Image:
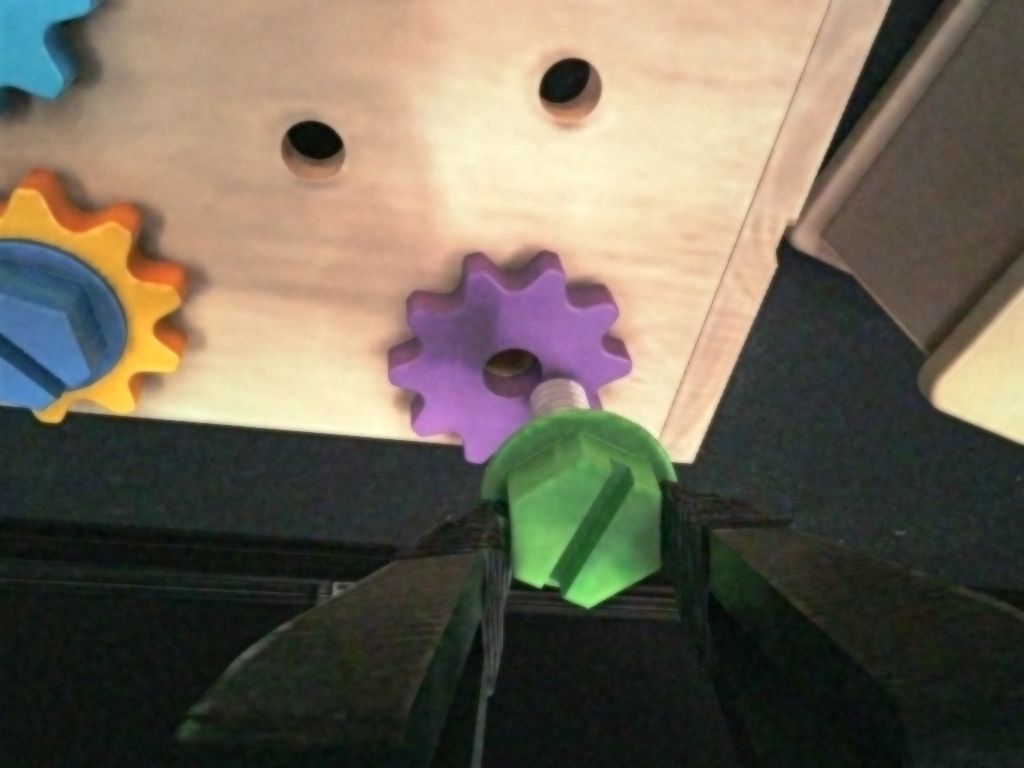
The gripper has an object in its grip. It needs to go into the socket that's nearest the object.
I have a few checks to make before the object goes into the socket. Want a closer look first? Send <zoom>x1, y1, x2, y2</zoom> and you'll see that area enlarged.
<zoom>370, 300, 670, 600</zoom>
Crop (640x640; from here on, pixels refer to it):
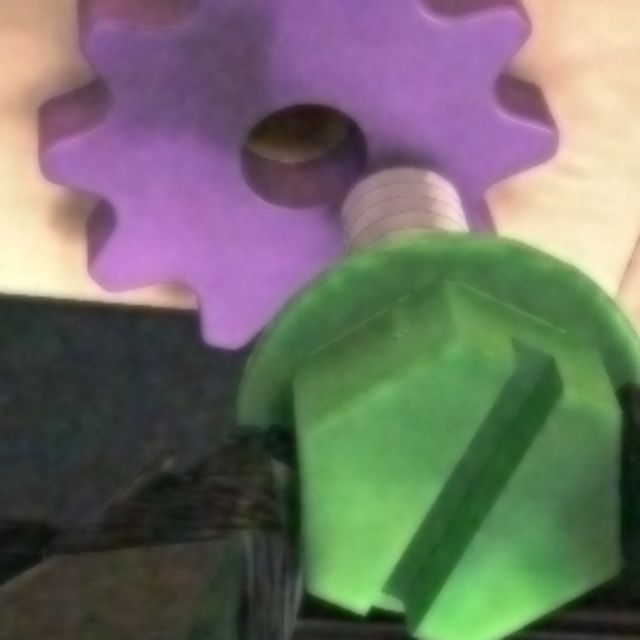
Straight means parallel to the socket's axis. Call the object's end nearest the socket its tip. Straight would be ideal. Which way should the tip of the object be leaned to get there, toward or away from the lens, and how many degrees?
Toward the lens, 16°
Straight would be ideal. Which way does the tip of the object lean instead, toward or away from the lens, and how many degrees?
Away from the lens, 16°
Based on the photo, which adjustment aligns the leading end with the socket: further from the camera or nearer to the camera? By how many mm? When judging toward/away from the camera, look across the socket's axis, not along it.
Nearer, 8.1 mm
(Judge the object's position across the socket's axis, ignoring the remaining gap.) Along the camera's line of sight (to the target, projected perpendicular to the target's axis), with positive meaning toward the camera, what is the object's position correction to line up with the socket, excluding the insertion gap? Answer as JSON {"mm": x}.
{"mm": 8.1}
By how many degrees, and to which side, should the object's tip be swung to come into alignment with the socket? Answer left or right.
2 degrees, left
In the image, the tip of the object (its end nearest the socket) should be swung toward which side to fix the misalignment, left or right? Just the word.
left
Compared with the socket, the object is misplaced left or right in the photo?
Right
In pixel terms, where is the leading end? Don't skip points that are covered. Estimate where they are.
(406, 210)
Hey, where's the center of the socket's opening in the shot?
(304, 158)
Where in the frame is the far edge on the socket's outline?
(317, 207)
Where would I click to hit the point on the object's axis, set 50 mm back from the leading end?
(458, 445)
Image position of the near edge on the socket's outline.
(290, 106)
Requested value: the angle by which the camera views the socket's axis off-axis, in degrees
36 degrees
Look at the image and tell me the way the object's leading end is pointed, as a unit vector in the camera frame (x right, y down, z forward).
[-0.03, -0.36, 0.93]
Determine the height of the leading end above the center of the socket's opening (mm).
2.4 mm
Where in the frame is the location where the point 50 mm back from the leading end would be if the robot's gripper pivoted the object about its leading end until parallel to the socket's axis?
(508, 570)
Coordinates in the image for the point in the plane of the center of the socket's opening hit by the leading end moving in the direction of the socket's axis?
(403, 197)
